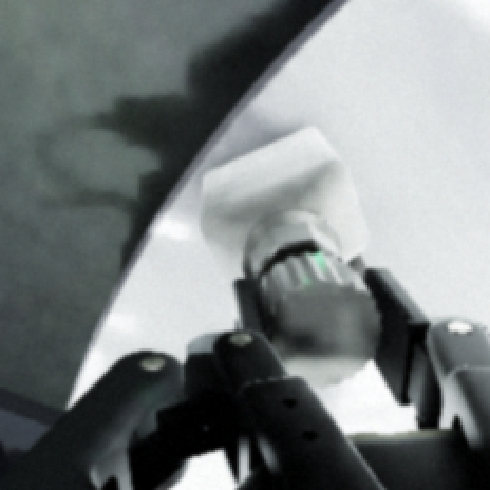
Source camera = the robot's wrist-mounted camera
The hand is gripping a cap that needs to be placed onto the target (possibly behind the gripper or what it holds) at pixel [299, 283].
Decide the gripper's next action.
Tilt the cap's back end 3.9° left, pivoting on its leading end. Move the cap 4 mm closer to the camera. Then push it straight on.
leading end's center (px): (307, 307)
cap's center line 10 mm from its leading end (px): (314, 322)
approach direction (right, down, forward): [0.02, -0.49, 0.87]
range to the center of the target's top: 17.8 cm
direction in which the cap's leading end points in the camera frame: [-0.04, -0.48, 0.88]
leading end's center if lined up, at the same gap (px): (302, 294)
